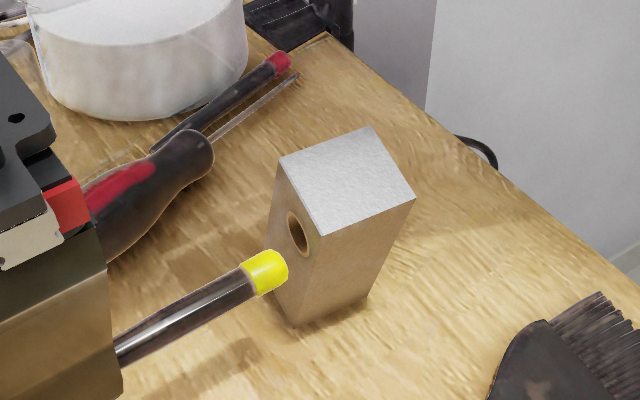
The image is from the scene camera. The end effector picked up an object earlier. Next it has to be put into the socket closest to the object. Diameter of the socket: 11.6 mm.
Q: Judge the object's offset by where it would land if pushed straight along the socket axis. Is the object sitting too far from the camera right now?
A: No
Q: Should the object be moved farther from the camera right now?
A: Yes
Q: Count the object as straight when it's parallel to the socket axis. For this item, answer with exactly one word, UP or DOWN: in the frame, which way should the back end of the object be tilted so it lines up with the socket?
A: UP
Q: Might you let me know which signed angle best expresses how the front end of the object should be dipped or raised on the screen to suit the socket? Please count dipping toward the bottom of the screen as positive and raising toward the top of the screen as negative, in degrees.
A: +6°
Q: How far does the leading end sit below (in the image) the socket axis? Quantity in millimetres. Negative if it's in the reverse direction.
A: 5.7
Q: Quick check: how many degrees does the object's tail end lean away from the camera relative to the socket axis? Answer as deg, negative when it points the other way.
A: -5
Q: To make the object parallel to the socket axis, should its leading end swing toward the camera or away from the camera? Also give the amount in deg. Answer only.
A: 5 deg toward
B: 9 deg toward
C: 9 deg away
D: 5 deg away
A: A
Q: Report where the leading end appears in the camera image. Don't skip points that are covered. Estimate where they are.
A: [280, 263]
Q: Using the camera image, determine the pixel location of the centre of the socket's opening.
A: [297, 234]
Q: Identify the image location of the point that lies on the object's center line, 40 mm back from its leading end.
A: [150, 335]
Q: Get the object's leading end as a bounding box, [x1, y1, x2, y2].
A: [270, 247, 291, 279]
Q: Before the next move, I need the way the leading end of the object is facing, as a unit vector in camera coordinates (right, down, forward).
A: [0.81, -0.42, 0.41]
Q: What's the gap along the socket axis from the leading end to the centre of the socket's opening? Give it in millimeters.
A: 8.3 mm
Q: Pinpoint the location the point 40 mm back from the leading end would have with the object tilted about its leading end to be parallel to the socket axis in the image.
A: [142, 320]
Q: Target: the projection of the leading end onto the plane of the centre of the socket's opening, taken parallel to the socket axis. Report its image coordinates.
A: [307, 252]
